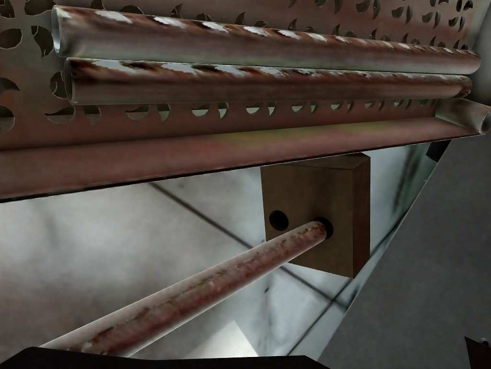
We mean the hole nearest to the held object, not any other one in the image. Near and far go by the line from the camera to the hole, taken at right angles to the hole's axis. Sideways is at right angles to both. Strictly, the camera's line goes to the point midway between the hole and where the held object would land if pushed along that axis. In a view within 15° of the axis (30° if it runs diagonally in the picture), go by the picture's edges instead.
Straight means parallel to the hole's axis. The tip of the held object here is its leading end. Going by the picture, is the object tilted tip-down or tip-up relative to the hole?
tip-down

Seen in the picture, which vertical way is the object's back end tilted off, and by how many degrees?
Up, 6°

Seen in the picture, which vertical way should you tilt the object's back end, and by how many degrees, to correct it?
Down, 6°

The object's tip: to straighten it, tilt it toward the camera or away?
Toward, by 8°.

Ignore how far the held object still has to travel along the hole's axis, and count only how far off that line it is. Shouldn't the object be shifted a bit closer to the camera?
Yes
